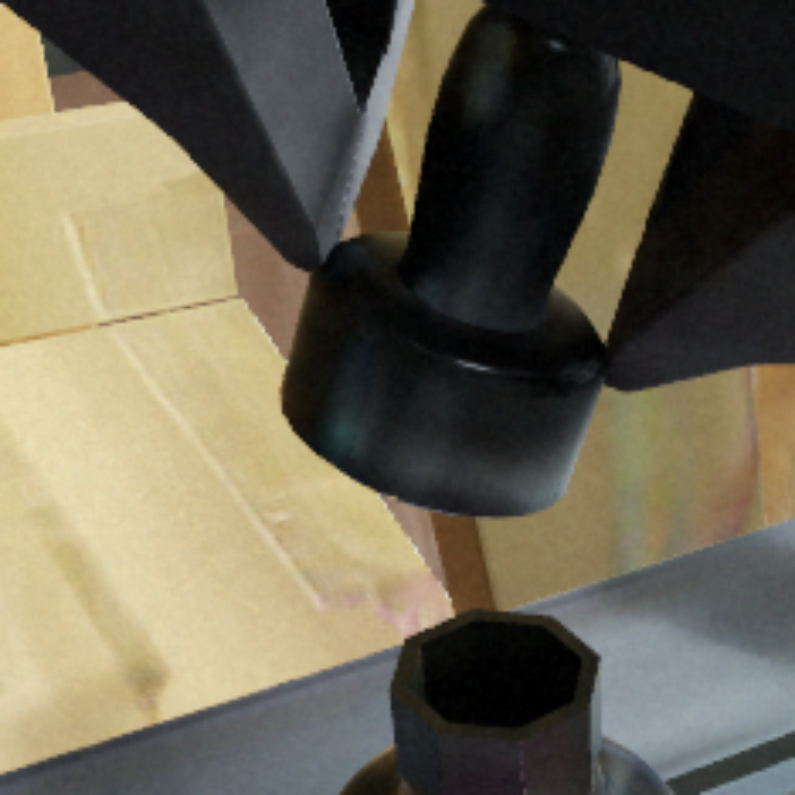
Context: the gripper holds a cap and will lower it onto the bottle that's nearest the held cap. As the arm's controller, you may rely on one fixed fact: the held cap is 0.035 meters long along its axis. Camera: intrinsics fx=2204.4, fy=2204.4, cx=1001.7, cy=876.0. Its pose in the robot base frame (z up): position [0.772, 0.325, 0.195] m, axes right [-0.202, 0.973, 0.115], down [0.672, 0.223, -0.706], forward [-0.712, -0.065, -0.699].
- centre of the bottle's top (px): [496, 672]
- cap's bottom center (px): [424, 446]
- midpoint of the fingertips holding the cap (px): [488, 256]
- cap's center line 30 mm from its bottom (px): [538, 74]
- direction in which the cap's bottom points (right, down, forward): [-0.40, 0.75, 0.53]
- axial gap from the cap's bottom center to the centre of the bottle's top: 20 mm
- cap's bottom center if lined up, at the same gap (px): [484, 469]
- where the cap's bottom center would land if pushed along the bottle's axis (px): [440, 649]
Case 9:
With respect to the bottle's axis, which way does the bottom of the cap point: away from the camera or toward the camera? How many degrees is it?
toward, 5°
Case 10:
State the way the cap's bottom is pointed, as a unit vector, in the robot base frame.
[0.21, -0.26, -0.94]
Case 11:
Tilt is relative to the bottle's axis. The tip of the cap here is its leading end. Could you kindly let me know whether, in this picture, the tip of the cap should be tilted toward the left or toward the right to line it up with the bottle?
The tip should be tilted toward the right.
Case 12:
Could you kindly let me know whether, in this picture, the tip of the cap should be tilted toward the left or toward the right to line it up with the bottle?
The tip should be tilted toward the right.
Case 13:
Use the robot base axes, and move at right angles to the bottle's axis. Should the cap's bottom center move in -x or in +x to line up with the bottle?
+x
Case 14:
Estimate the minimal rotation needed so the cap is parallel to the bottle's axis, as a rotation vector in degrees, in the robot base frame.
[15, 12, 0]
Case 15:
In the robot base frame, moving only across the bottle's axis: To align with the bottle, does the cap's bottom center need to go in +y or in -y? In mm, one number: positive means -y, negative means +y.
-5
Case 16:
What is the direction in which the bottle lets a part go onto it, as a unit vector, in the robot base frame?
[0.00, 0.00, -1.00]
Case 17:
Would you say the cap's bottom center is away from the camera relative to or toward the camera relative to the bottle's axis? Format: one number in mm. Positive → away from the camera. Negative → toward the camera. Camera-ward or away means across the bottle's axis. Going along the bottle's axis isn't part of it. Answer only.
3
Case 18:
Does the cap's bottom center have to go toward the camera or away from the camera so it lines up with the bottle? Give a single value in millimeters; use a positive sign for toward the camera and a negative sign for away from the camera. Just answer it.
3
